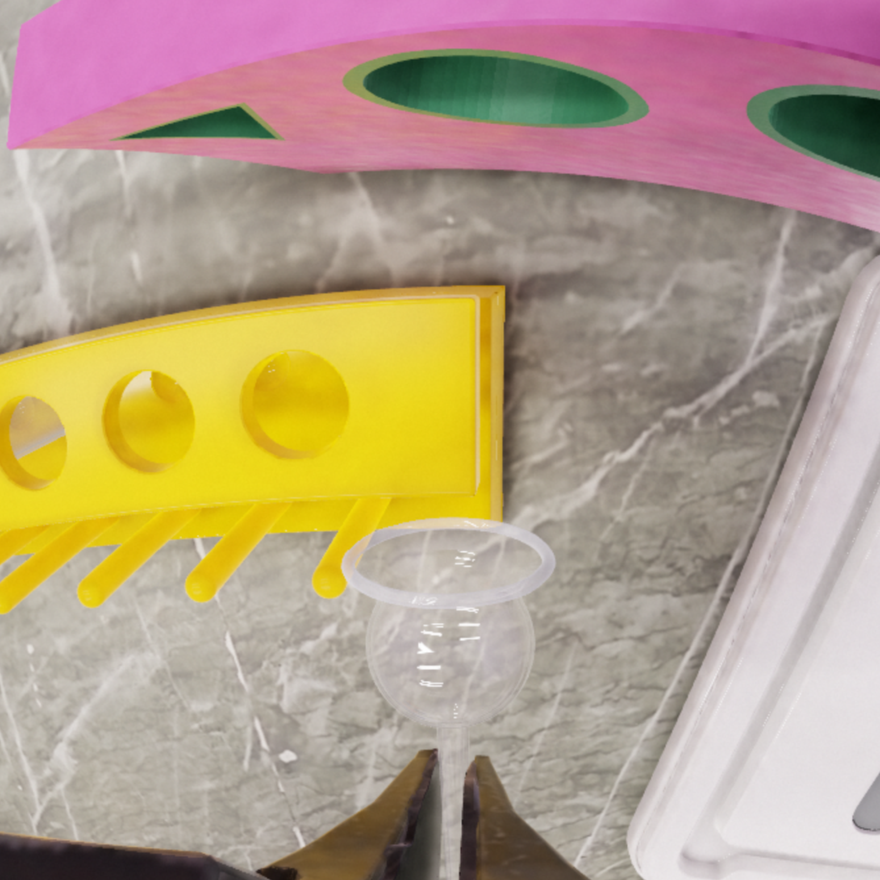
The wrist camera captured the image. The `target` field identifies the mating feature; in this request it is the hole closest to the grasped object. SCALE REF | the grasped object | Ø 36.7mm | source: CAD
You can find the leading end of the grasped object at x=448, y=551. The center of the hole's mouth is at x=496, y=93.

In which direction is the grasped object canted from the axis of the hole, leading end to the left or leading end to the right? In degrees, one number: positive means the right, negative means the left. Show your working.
Leading end at x=448, y=551
50 mm back along its center line: x=454, y=774
If it were straight, that would be at x=433, y=773
The difference has a component of 21.3 px to the right
At about 4.74 px/mm, that's 21.3 / 4.74 = 4.5 mm
Its back end leans asin(4.5 / 50) = 5° that way, so its leading end points to the left
So: -5
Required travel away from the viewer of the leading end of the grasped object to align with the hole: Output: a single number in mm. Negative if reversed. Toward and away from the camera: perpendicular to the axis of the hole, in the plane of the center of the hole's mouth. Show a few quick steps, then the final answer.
Leading end at x=448, y=551, hole at x=496, y=93
Gap along the axis ≈ 78.0 mm
Pushed straight in, it lands at x=500, y=85
Its miss has a component of 9.1 px toward the viewer
Scale that way ≈ 1.6 px/mm
Offset = 9.1 / 1.6 = 5.7 mm
So: 5.7
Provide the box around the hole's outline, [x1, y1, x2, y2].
[363, 55, 628, 124]
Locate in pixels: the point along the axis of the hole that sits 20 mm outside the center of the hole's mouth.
x=480, y=207
